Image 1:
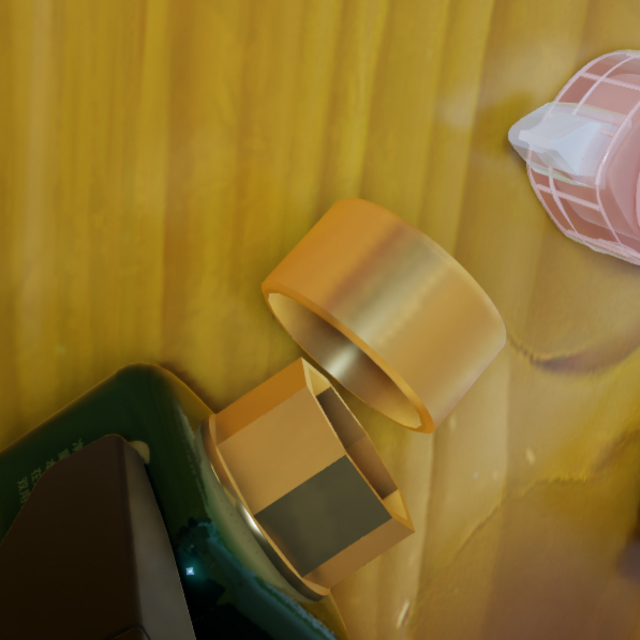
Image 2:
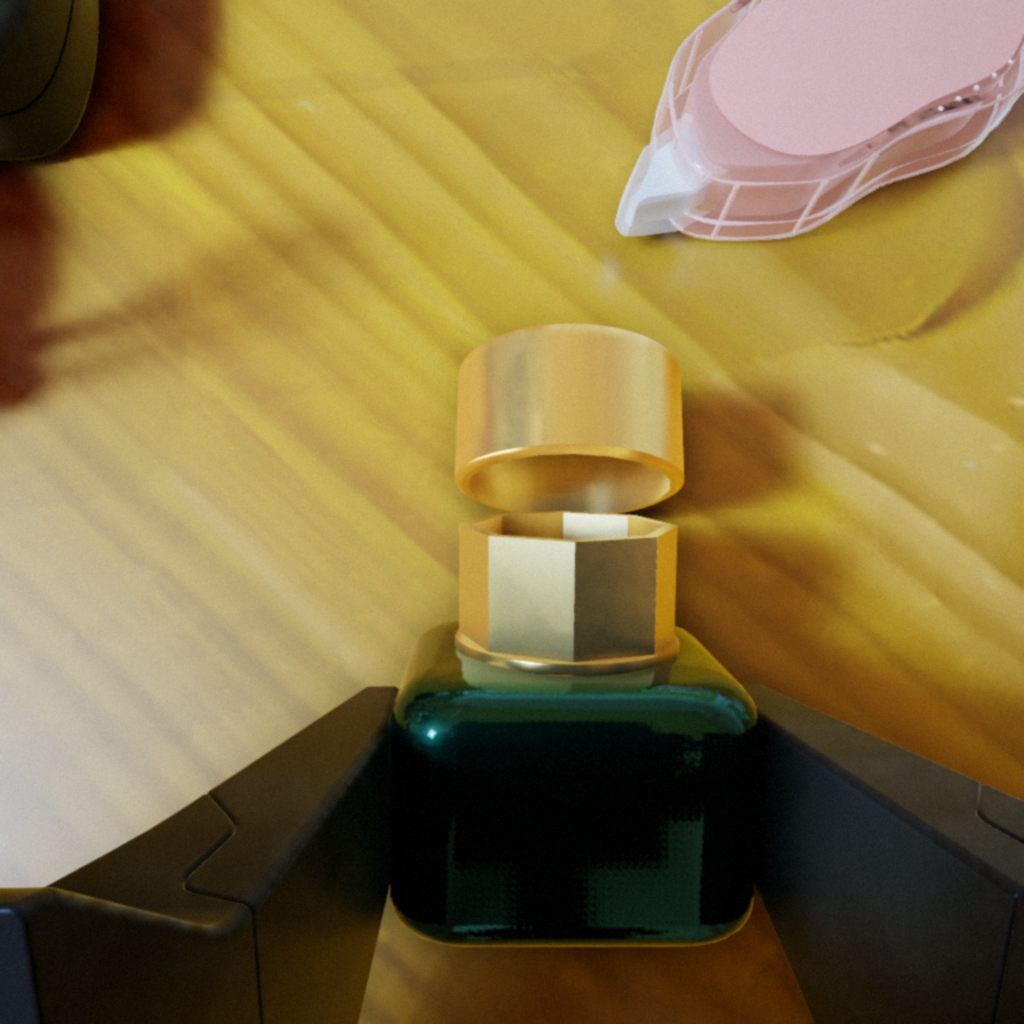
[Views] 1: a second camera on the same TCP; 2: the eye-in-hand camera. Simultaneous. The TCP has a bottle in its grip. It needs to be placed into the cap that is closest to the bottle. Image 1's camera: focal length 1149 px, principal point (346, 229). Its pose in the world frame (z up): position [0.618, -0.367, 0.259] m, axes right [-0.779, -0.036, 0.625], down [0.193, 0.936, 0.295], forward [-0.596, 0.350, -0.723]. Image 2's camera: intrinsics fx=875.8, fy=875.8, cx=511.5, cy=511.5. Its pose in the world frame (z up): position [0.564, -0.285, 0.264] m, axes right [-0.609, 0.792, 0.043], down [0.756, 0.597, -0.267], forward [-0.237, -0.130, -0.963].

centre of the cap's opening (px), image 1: (343, 361)
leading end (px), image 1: (360, 441)
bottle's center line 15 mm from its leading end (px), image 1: (260, 509)
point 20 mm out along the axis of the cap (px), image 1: (244, 475)
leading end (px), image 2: (568, 521)
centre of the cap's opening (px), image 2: (568, 488)
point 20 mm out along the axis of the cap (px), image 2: (567, 637)
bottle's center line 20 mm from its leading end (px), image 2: (564, 687)
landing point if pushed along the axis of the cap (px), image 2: (568, 456)
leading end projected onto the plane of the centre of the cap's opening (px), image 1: (401, 392)
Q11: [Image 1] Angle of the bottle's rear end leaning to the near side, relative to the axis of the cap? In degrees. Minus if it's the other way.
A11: -16
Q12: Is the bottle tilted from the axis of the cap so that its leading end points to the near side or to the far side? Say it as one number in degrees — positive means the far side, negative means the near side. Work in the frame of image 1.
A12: -16
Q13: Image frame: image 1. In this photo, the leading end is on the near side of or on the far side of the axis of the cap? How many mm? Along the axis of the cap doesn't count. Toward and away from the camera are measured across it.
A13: 9.5 mm to the near side
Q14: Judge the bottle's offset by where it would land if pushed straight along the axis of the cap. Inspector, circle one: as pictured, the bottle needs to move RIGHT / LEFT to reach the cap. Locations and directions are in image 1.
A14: Left
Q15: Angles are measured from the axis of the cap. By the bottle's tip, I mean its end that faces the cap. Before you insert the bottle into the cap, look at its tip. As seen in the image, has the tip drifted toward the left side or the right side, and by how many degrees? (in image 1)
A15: The right side, 15 degrees
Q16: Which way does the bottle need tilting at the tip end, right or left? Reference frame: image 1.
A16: Left
